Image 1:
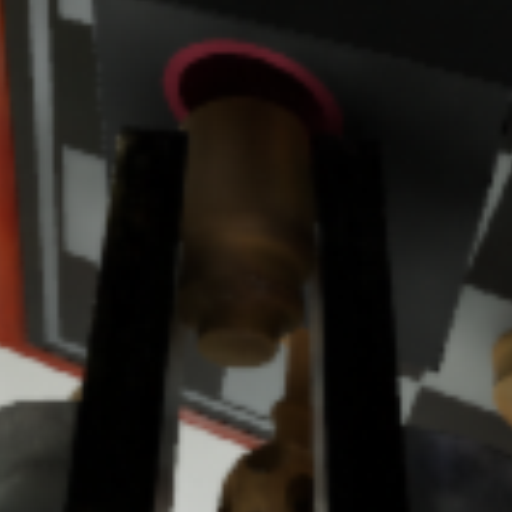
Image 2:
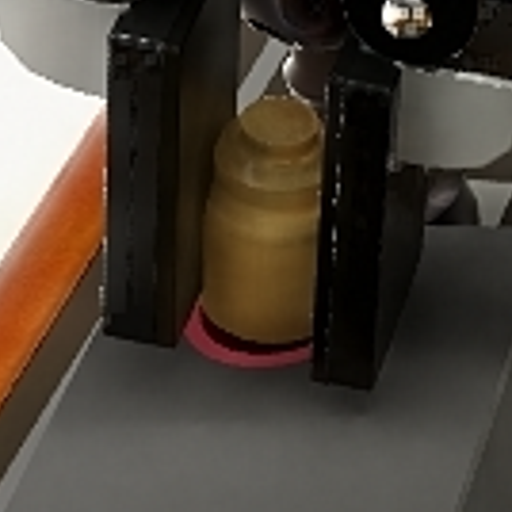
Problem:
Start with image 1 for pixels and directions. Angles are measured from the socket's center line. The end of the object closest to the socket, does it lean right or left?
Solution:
It leans left.
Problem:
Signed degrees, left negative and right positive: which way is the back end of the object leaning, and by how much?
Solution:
+14°
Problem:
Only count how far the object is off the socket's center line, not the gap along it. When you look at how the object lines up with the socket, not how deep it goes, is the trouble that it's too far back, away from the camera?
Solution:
Yes
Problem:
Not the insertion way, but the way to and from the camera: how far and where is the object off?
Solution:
2 mm too far from the camera
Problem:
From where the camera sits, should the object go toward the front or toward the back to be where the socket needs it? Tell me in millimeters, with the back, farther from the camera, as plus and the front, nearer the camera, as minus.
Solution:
-2 mm
